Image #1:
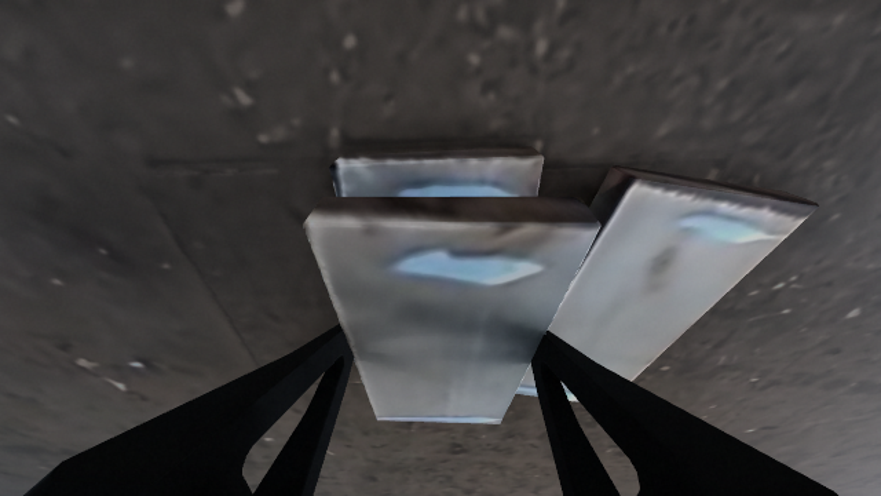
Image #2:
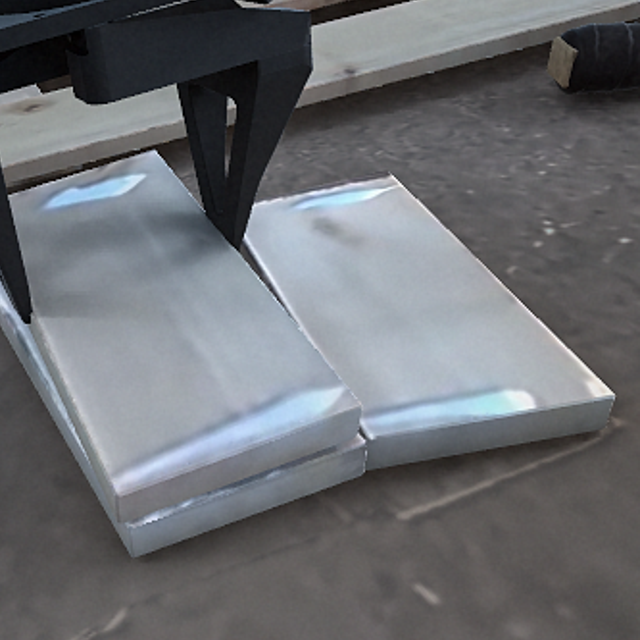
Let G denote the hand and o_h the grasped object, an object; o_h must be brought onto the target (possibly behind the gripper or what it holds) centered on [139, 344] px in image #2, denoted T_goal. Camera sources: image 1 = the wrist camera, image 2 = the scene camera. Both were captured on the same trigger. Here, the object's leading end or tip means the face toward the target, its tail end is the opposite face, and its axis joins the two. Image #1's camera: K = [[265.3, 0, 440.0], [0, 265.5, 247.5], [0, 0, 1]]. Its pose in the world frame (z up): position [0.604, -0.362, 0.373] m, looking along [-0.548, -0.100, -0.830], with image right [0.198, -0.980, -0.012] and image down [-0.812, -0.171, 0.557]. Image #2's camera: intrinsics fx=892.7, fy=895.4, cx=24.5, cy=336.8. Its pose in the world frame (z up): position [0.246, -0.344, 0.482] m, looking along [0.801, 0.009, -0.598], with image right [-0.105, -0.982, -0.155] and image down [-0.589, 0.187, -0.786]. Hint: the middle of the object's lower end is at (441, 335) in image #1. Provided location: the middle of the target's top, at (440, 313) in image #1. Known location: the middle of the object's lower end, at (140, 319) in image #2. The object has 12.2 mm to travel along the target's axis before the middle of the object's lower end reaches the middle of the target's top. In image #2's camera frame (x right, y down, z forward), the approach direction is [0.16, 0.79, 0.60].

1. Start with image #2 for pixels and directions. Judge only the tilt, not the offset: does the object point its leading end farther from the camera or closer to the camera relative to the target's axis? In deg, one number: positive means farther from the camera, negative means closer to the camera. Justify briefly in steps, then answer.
If it were straight, the object would be seen about 53° from end-on
It's seen about 47° from end-on
Its tail end leans 53 - 47 = 6° closer to the camera, so its leading end points farther from the camera
So: +6
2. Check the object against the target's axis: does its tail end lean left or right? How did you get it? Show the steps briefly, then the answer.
Leading end at (140, 319)
10 mm back along its center line: (139, 298)
If it were straight, that would be at (138, 296)
The difference has a component of 0.8 px right
At about 2.9 px/mm, that's 0.8 / 2.9 = 0.3 mm
Its tail end leans asin(0.3 / 10) = 2° that way, so its leading end points left
So: right
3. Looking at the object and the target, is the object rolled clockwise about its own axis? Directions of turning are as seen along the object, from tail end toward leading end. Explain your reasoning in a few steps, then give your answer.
Across its leading end, its midline runs from (37, 352) to (241, 287)
Matched to the target, that would run from (39, 356) to (238, 283)
So it's rolled about 3° clockwise
So: yes
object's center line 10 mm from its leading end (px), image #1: (440, 355)
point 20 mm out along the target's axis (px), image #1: (439, 347)
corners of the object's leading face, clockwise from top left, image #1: (314, 188), (581, 197), (497, 400), (381, 395)
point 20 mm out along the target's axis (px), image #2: (135, 300)
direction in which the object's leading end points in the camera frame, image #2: [0.13, 0.71, 0.69]
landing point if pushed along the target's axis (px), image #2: (143, 346)
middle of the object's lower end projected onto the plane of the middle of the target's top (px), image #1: (441, 315)
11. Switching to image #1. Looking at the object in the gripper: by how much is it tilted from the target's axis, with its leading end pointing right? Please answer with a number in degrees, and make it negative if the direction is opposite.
+1
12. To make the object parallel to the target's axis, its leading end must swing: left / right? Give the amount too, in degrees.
left, 1°
